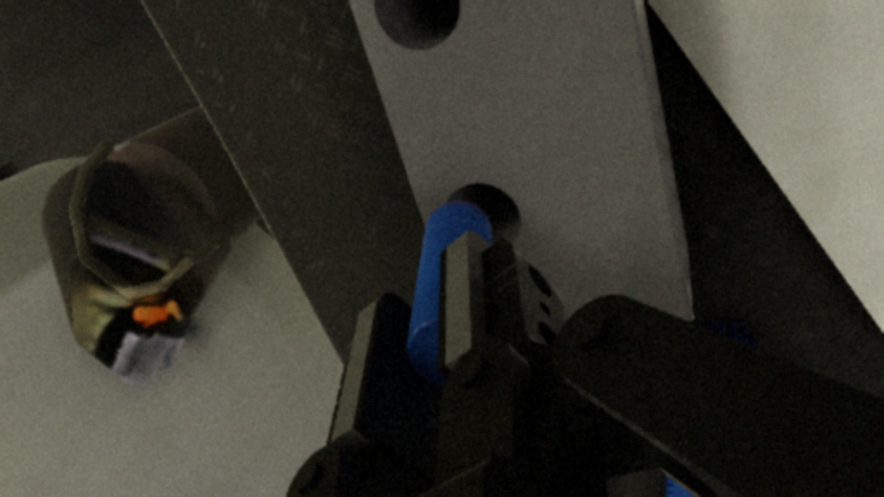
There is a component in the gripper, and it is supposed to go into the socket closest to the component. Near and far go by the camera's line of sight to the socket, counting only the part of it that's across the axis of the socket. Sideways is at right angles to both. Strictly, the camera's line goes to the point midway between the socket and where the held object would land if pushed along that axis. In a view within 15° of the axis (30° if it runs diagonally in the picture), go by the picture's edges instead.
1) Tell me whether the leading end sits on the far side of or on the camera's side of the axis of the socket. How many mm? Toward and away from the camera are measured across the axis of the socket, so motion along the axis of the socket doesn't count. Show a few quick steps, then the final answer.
Leading end at (458, 229), socket at (481, 220)
Gap along the axis ≈ 10.3 mm
Pushed straight in, it lands at (468, 212)
Its miss has a component of 0.6 px towards the camera
Scale that way ≈ 3.43 px/mm
Offset = 0.6 / 3.43 = 0.2 mm
=> camera's side, 0.2 mm

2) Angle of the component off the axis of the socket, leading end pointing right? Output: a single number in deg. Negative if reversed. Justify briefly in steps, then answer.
Leading end at (458, 229)
10 mm back along its center line: (457, 249)
If it were straight, that would be at (447, 248)
The difference has a component of 9.0 px right
At about 4.31 px/mm, that's 9.0 / 4.31 = 2.1 mm
Its back end leans asin(2.1 / 10) = 12° that way, so its leading end points left
=> -12
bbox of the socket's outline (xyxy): [443, 183, 520, 255]
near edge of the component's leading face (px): (472, 202)
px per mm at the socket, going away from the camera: 3.4
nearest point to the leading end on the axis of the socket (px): (472, 237)
